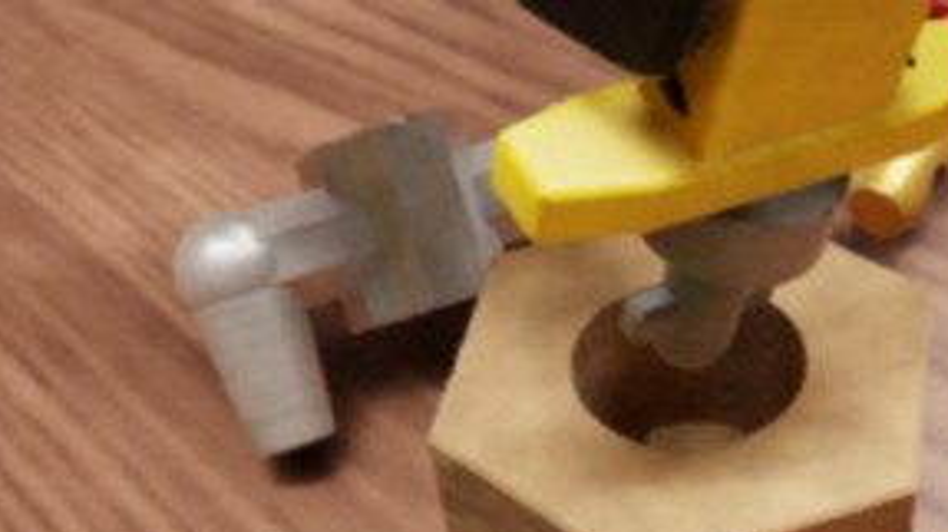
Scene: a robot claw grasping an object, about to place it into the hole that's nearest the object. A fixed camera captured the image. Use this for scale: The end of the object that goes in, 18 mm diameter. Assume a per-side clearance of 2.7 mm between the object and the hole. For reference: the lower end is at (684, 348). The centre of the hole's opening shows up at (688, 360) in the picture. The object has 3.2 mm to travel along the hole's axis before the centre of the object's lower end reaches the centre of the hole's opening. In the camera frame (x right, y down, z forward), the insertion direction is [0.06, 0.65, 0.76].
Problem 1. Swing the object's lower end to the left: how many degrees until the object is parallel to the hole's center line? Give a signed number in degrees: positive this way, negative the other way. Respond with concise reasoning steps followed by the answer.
Lower end at (684, 348)
30 mm back along its center line: (761, 110)
If it were straight, that would be at (673, 88)
The difference has a component of 86.8 px to the right
At about 12.2 px/mm, that's 86.8 / 12.2 = 7.1 mm
Its back end leans asin(7.1 / 30) = 14° that way, so its lower end points to the left
So: -14
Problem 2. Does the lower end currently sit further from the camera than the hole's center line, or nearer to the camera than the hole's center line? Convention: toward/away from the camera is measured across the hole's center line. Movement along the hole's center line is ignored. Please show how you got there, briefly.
Lower end at (684, 348), hole at (688, 360)
Gap along the axis ≈ 3.2 mm
Pushed straight in, it lands at (685, 371)
Its miss has a component of 10.7 px nearer to the camera
Scale that way ≈ 7.2 px/mm
Offset = 10.7 / 7.2 = 1.5 mm
So: nearer
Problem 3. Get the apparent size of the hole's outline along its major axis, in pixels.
237
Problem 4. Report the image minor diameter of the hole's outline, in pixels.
168
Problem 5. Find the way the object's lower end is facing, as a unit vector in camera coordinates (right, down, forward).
[-0.18, 0.58, 0.79]
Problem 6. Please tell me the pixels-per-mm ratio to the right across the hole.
10.1
